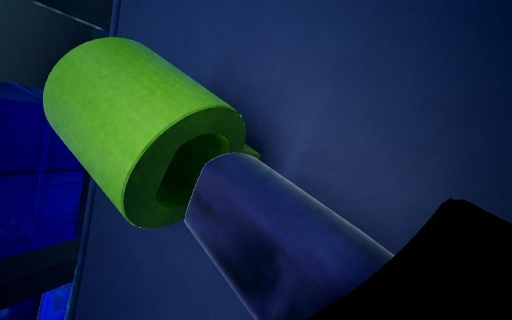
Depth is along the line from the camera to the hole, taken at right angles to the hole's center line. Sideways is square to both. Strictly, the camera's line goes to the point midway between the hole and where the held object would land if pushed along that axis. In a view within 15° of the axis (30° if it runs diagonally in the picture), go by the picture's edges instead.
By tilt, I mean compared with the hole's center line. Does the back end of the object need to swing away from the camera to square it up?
Yes

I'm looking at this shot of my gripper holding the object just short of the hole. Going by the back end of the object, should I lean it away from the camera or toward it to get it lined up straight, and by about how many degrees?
Away from the camera, 18.8°

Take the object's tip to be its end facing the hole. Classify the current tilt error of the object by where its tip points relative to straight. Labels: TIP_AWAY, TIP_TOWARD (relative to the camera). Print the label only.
TIP_AWAY

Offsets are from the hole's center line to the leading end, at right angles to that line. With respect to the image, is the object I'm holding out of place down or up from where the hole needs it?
up

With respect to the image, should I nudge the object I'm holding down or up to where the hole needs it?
down

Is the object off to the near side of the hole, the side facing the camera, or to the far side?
far

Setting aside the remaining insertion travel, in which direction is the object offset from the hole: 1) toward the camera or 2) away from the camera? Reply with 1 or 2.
2
